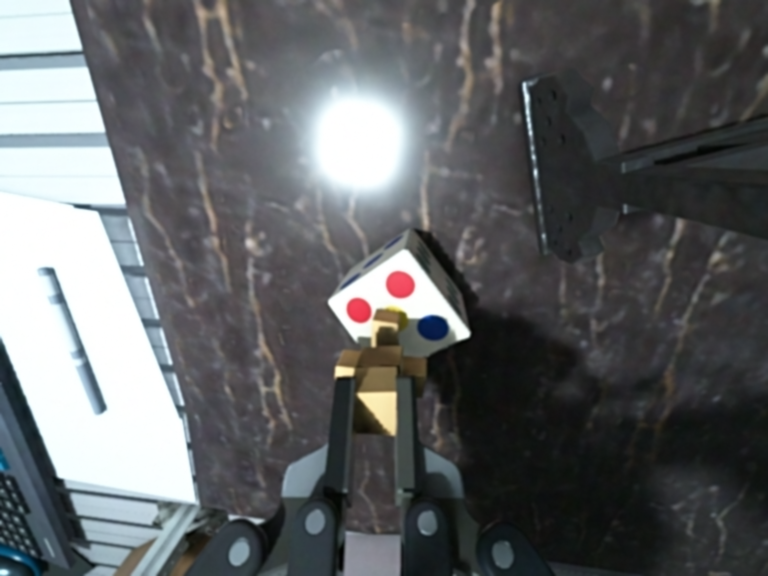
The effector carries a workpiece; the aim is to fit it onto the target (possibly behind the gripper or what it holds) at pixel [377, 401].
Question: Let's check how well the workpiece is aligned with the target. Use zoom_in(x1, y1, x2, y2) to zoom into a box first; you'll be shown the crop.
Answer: zoom_in(290, 300, 460, 470)
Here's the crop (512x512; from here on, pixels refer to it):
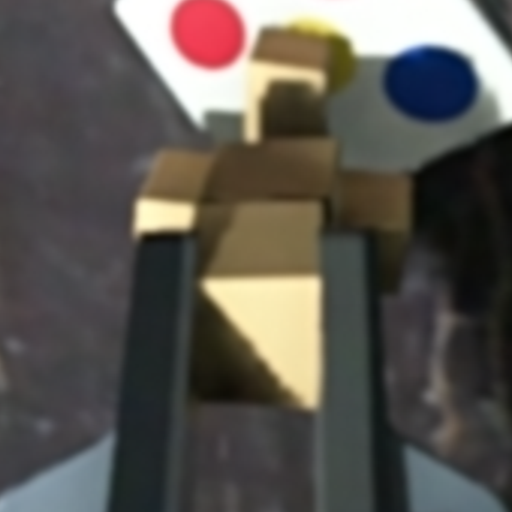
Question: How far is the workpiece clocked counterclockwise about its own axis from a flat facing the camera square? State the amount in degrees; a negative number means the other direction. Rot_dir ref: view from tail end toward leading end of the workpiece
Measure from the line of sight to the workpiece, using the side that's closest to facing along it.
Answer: 5
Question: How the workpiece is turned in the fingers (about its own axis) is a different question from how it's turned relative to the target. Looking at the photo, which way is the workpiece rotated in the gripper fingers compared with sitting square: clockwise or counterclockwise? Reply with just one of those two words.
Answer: counterclockwise
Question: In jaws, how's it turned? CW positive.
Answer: -3°
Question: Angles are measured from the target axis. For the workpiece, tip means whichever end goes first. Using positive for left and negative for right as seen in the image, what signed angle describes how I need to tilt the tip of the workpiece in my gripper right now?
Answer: -7°
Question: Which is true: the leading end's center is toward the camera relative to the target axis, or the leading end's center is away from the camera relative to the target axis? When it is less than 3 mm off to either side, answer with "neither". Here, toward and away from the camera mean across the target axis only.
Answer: Toward
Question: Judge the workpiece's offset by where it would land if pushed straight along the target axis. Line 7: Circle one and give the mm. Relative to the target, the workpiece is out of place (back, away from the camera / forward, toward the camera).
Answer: Forward, toward the camera, 8.5 mm
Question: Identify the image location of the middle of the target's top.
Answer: (264, 304)
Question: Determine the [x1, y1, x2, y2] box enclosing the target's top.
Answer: [195, 195, 333, 408]
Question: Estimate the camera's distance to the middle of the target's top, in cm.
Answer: 14.5 cm
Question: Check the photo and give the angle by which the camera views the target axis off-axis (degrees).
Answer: 41°
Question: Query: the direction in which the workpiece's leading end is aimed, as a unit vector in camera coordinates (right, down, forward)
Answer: [0.01, -0.41, 0.91]
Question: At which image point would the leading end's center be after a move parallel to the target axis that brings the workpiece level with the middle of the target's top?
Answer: (261, 251)
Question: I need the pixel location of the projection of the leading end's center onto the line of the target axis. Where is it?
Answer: (262, 317)
